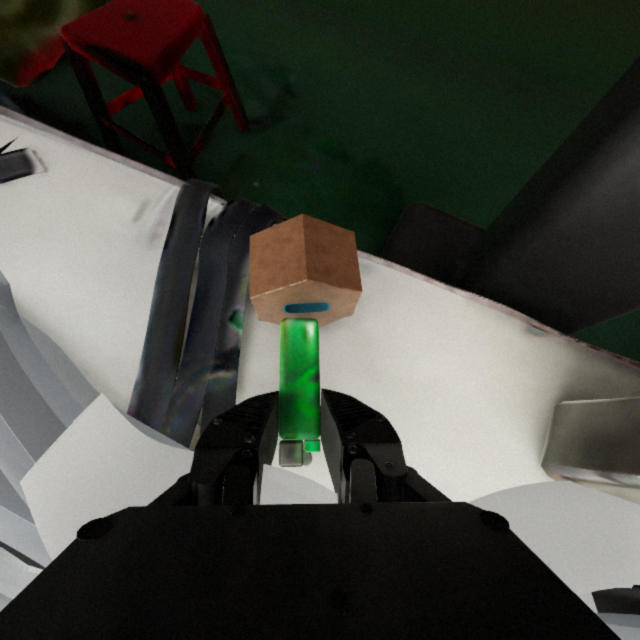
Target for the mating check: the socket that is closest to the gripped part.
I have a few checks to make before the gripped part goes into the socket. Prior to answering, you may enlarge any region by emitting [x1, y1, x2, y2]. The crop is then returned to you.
[220, 250, 430, 460]
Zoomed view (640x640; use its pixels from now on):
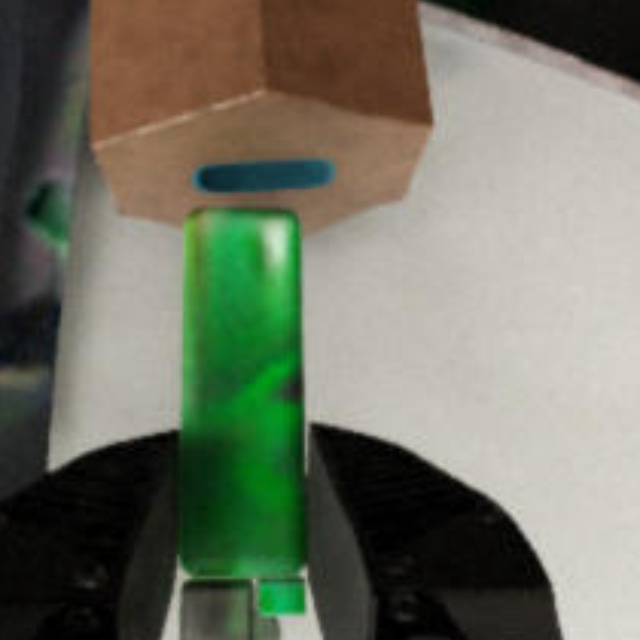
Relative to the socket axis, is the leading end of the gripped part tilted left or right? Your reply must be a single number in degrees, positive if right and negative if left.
4
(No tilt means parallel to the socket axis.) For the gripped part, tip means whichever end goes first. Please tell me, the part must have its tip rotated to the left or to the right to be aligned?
To the left.
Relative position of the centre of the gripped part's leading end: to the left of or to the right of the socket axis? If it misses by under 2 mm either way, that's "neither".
Left
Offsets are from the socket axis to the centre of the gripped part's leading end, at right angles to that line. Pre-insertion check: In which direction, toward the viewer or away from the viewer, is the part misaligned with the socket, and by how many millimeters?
Away from the viewer, 2 mm
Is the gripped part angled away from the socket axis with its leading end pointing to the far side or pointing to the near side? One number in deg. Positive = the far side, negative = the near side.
-4
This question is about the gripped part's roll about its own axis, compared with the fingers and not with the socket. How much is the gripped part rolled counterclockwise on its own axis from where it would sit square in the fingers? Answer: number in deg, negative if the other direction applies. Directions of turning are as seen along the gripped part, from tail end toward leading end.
-2
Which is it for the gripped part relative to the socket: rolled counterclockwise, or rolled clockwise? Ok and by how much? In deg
Clockwise, 2°
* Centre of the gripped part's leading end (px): (242, 210)
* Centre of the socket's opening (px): (264, 176)
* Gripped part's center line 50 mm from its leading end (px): (239, 471)
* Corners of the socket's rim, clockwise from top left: (196, 166), (332, 159), (327, 186), (200, 193)
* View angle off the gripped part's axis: 74°
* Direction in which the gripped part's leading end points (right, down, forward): [0.00, -0.96, 0.28]
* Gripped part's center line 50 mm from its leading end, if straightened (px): (258, 469)
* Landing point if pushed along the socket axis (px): (241, 182)
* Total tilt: 6°
